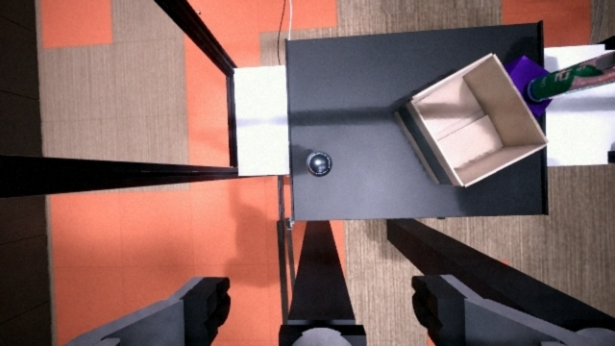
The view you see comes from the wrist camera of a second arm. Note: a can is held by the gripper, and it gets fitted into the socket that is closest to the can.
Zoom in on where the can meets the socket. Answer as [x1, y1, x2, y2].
[465, 0, 615, 150]
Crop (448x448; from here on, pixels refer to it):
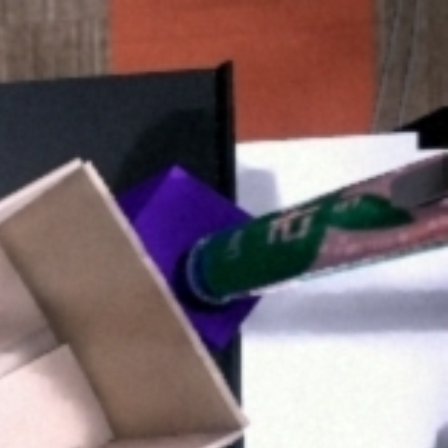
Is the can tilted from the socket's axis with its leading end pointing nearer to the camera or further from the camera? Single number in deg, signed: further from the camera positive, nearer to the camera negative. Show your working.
If it were straight, the can would be seen about 50° from end-on
It's seen about 56° from end-on
Its rear end leans 56 - 50 = 6° further from the camera, so its leading end points nearer to the camera
=> -6
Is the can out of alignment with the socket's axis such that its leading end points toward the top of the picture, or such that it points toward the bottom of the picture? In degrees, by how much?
5° up
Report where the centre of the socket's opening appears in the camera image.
[211, 277]
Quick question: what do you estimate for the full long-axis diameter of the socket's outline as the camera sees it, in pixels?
78
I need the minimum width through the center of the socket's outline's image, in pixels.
73
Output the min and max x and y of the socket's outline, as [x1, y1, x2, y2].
[172, 240, 250, 314]
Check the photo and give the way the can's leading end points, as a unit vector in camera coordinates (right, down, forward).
[-0.09, -0.05, 0.99]
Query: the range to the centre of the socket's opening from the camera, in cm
69.0 cm
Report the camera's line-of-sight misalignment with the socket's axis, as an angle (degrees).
49
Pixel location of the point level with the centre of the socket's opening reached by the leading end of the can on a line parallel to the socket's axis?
[208, 271]
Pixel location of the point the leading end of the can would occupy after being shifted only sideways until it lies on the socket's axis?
[220, 274]
